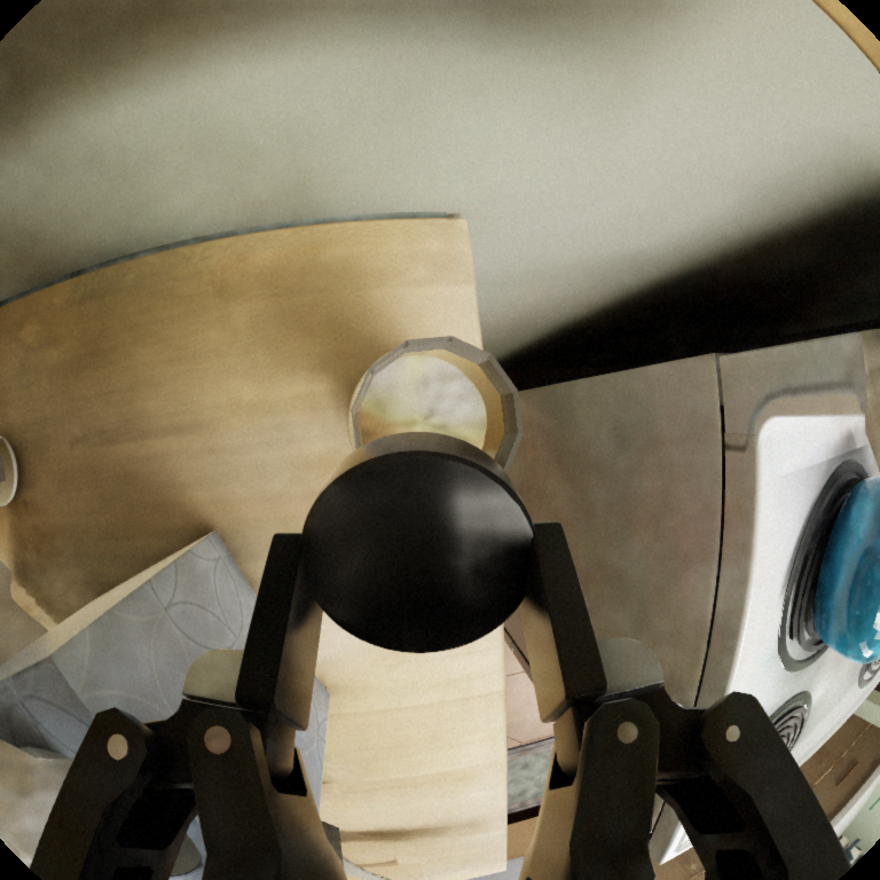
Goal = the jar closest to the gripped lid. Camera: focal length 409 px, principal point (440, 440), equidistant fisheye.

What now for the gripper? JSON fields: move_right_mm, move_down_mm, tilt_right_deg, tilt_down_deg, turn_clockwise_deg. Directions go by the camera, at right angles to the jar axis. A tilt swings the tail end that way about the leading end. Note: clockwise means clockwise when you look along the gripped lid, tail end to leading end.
{"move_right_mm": 6.0, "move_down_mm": -25.7, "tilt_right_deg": 7, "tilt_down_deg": -12, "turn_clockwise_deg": 0}

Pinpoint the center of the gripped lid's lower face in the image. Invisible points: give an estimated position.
(418, 535)

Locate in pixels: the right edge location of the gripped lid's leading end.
(523, 535)

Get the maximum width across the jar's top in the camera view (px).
175

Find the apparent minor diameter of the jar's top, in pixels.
169

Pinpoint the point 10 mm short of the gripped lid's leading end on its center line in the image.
(418, 557)

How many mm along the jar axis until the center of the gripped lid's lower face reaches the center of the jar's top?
Unclear when looking along the axis: roughly 3 to 14 mm. A look from the side would help.

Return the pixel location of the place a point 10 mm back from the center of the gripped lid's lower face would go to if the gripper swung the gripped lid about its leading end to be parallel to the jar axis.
(424, 548)

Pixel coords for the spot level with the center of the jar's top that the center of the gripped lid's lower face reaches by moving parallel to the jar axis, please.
(415, 527)
